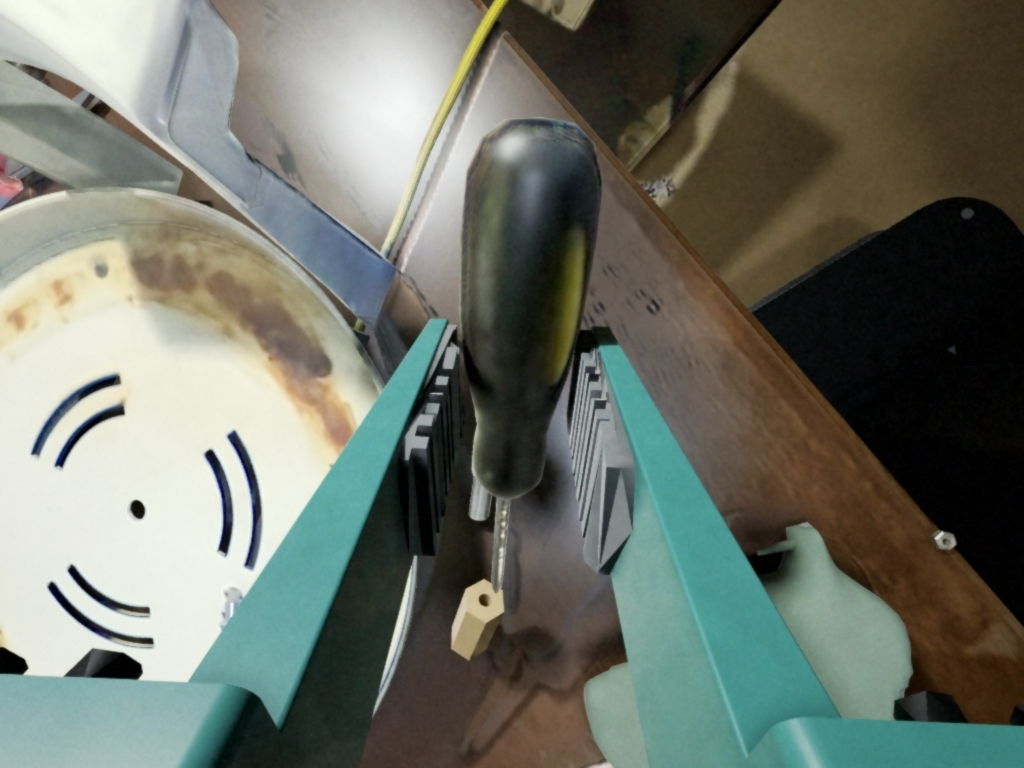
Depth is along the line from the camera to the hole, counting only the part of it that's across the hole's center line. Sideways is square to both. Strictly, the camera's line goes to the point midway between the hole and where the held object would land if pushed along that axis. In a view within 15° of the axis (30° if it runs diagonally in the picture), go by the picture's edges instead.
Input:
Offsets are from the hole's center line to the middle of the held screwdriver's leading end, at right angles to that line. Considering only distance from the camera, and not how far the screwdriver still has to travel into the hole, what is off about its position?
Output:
It is too close to the camera
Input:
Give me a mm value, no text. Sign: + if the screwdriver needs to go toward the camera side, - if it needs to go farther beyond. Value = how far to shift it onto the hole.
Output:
-2
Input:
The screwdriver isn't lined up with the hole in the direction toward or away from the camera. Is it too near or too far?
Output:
Too near
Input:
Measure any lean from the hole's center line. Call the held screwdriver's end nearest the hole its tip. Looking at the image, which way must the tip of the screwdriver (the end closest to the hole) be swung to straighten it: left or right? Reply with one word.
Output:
left
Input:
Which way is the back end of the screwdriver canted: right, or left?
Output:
It's canted left.
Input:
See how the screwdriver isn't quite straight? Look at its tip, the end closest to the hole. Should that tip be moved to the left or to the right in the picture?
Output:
Left
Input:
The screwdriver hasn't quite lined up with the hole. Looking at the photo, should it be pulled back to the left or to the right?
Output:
It should be pulled back to the left.
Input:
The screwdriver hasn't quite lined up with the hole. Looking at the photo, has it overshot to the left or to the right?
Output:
It has overshot to the right.
